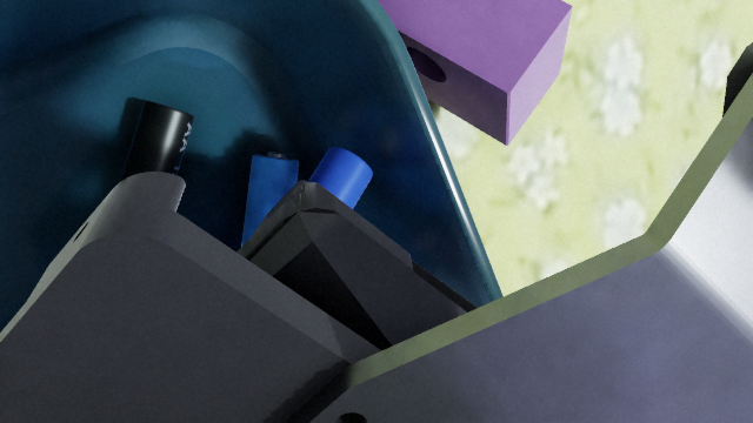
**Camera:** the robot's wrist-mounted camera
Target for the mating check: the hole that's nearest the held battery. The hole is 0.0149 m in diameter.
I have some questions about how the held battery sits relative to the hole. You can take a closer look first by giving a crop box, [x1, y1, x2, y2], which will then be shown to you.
[270, 0, 530, 260]
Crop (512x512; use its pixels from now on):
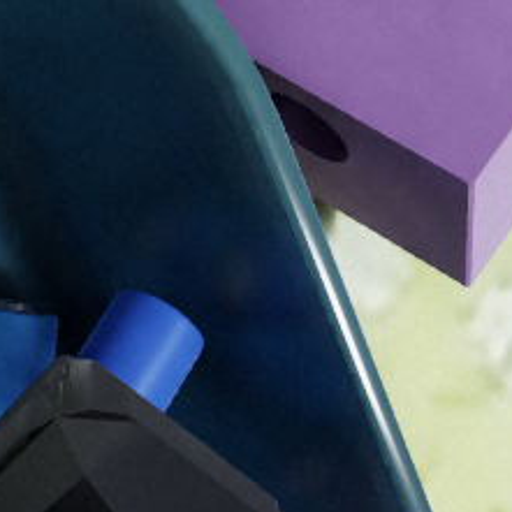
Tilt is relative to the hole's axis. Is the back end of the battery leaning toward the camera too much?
Yes
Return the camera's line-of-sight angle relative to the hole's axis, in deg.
71°
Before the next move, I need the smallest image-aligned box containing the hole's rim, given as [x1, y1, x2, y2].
[261, 92, 348, 162]
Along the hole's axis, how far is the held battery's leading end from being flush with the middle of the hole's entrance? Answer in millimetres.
33.0 mm
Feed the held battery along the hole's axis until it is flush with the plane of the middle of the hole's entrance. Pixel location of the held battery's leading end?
(306, 122)
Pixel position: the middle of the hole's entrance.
(305, 128)
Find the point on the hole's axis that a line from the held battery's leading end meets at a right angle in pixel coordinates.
(166, 313)
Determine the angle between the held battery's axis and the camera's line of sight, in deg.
70°
